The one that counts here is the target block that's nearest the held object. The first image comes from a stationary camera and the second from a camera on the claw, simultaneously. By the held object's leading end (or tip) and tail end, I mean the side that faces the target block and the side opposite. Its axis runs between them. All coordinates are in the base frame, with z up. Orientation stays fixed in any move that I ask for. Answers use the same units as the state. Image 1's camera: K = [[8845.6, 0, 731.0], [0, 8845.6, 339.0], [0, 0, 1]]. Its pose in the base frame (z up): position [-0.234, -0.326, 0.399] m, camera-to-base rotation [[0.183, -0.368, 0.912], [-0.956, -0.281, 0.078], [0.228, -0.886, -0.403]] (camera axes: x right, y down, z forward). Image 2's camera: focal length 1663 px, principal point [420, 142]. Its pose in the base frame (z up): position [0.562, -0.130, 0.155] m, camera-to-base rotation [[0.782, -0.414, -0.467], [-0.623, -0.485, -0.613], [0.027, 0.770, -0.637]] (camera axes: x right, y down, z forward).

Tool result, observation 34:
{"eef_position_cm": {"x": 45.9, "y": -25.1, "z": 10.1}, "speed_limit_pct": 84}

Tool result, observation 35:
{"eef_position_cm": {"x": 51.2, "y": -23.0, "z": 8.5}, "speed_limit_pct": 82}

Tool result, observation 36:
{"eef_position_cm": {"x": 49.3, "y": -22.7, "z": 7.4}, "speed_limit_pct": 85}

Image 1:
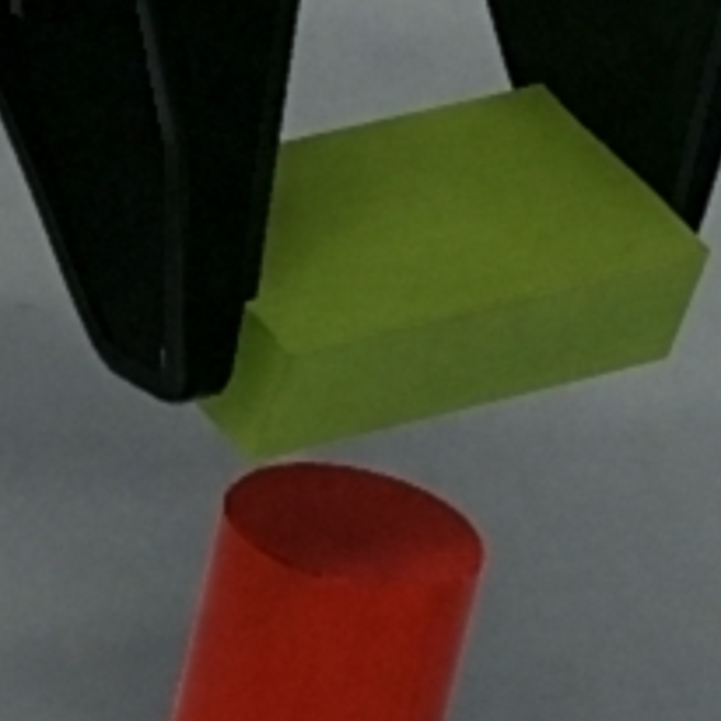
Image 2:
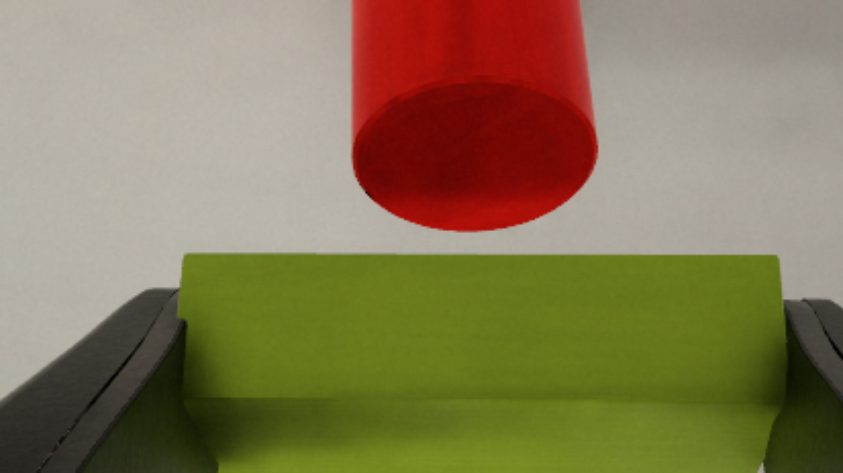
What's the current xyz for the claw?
{"x": 49.3, "y": -22.7, "z": 7.4}
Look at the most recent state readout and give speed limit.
85%
